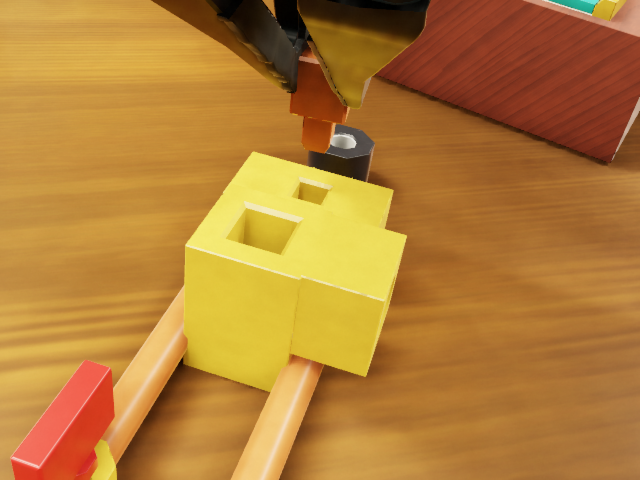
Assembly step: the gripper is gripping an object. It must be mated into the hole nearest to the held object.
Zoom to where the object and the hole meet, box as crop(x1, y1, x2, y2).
crop(220, 60, 400, 240)
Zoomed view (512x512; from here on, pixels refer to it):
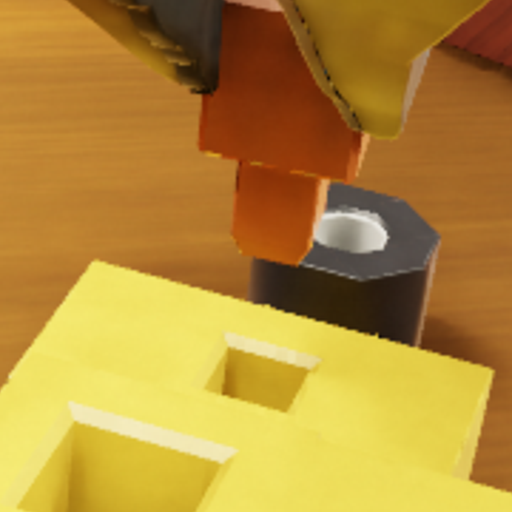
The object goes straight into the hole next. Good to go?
Not yet. Swing the object's upper end 3 degrees farther from the camera, pivoting on its leading end. Twist it 5 degrees clockwise, as seen from its upper end. Shift the object 6 mm closer to the camera. Then push it straight in.
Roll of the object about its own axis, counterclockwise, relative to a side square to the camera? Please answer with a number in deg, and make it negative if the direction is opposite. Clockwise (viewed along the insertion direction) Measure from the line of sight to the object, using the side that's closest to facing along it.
-7
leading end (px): x=274, y=246
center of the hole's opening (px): x=257, y=372
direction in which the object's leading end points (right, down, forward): [-0.11, 0.74, 0.66]
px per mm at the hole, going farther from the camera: 5.7
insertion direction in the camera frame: [-0.13, 0.77, 0.62]
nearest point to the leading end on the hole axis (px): x=271, y=276
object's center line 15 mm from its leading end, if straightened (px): x=294, y=110
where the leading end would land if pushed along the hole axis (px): x=260, y=341
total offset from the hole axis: 6 mm
